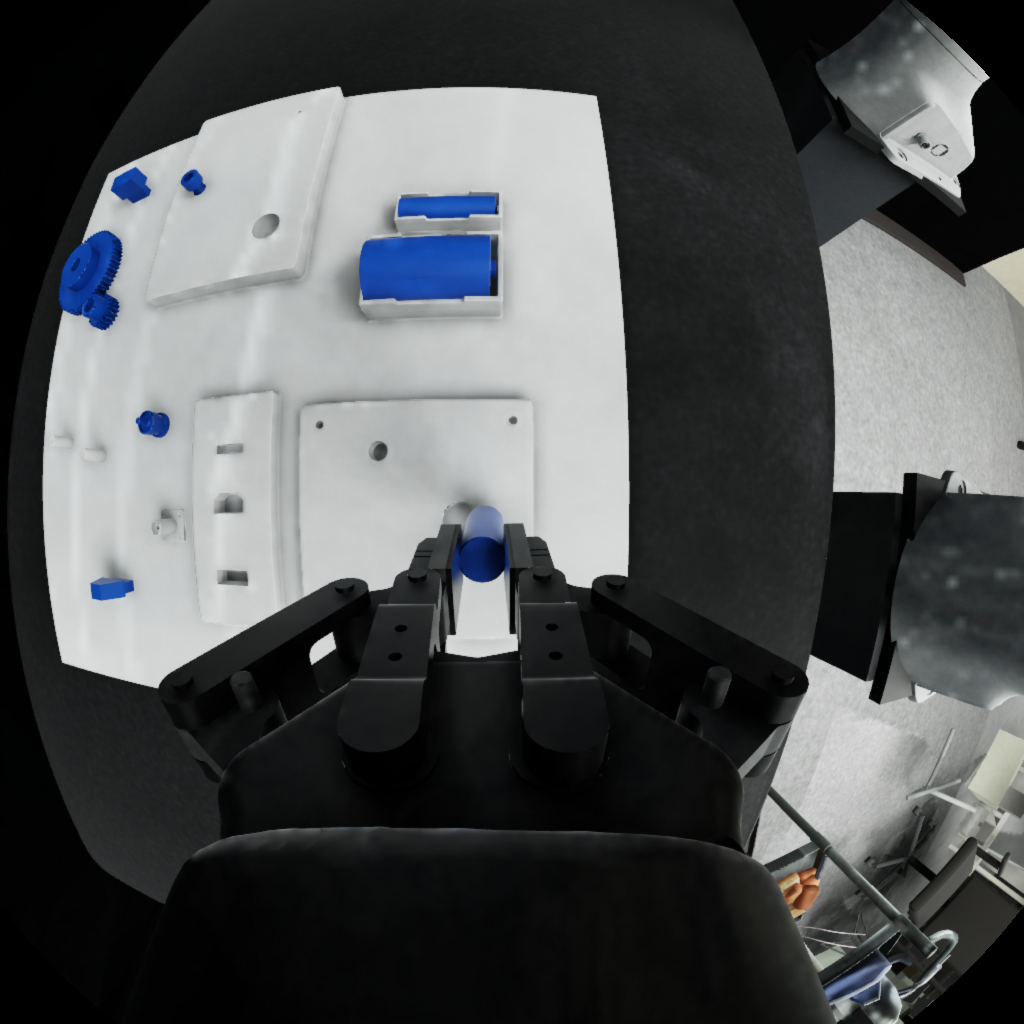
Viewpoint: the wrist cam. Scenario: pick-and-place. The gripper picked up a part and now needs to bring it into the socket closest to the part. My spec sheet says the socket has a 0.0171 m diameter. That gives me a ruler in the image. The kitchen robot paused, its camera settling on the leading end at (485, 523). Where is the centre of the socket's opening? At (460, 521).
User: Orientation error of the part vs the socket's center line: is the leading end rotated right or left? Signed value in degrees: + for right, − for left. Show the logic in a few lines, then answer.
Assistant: Leading end at (485, 523)
30 mm back along its center line: (483, 543)
If it were straight, that would be at (485, 528)
The difference has a component of 2.5 px left
At about 2.73 px/mm, that's 2.5 / 2.73 = 0.9 mm
Its back end leans asin(0.9 / 30) = 2° that way, so its leading end points right
So: +2
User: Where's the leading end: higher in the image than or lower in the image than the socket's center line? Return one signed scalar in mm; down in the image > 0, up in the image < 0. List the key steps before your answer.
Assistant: Leading end at (485, 523), socket at (460, 521)
Gap along the axis ≈ 6.5 mm
Pushed straight in, it lands at (485, 522)
Its miss has a component of 1.1 px down in the image
Scale that way ≈ 2.23 px/mm
Offset = 1.1 / 2.23 = 0.5 mm
So: +0.5
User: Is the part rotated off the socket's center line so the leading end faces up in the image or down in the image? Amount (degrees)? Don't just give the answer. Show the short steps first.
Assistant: Leading end at (485, 523)
30 mm back along its center line: (483, 543)
If it were straight, that would be at (485, 528)
The difference has a component of 15.0 px down in the image
At about 2.71 px/mm, that's 15.0 / 2.71 = 5.5 mm
Its back end leans asin(5.5 / 30) = 11° that way, so its leading end points up in the image
So: up, 11°
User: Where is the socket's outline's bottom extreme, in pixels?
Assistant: (460, 540)
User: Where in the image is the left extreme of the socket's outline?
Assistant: (441, 521)
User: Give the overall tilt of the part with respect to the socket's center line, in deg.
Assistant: 11°
